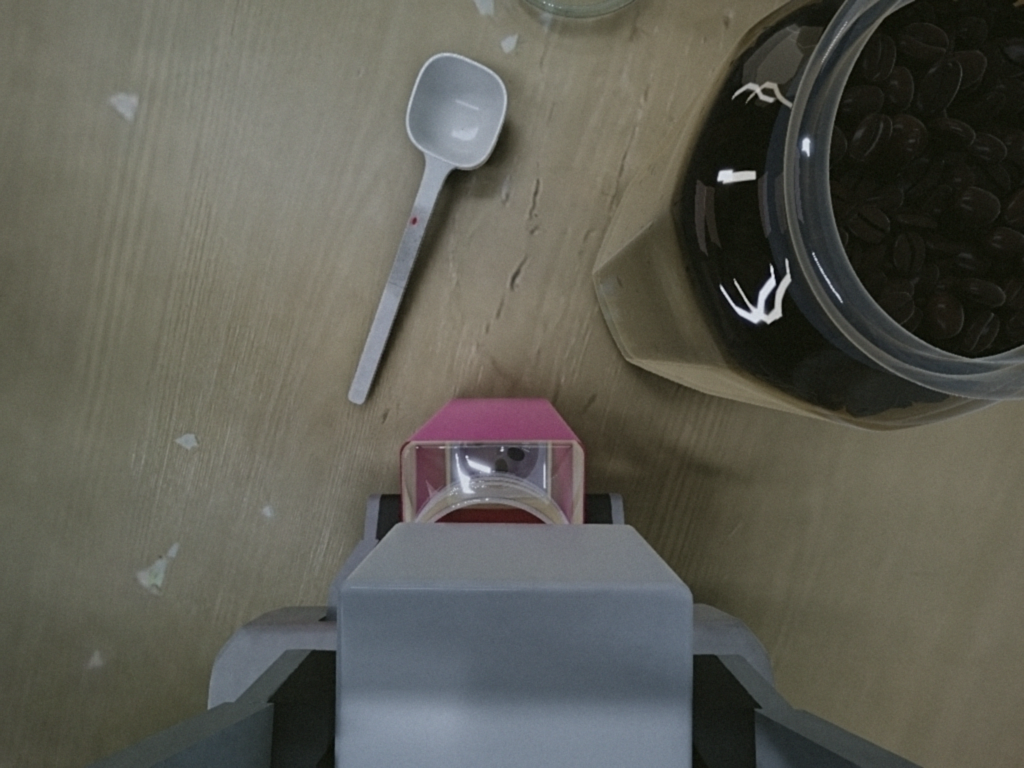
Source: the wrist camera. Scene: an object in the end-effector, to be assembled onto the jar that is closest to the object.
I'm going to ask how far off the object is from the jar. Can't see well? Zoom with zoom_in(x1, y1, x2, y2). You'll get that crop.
zoom_in(270, 278, 760, 768)
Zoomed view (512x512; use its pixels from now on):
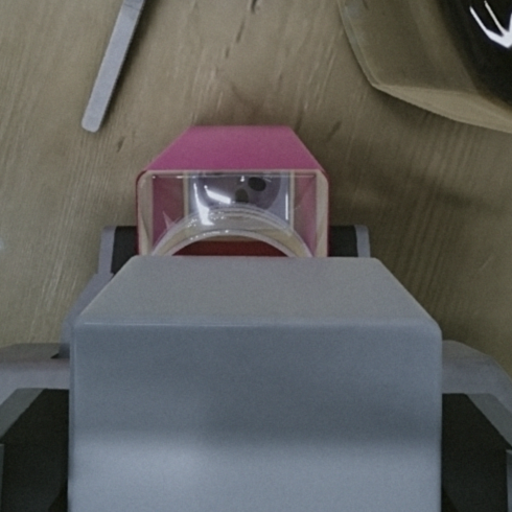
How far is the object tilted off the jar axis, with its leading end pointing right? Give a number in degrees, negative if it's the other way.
1
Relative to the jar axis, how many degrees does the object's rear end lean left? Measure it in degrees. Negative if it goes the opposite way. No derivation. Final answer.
1
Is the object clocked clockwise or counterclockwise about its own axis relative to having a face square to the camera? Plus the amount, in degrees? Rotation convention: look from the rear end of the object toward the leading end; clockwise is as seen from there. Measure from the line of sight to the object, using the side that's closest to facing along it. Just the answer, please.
Clockwise, 1°
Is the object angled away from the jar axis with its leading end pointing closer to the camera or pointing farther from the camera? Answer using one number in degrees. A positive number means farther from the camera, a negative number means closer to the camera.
6
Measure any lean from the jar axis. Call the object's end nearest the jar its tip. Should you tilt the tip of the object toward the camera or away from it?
toward
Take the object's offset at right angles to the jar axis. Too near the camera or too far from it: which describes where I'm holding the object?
Too far from it.
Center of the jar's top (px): [229, 324]
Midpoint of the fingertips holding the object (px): [254, 426]
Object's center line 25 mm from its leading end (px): [254, 484]
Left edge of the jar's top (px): [130, 323]
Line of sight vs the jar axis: 32°
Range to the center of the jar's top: 10.6 cm
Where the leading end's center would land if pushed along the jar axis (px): [253, 373]
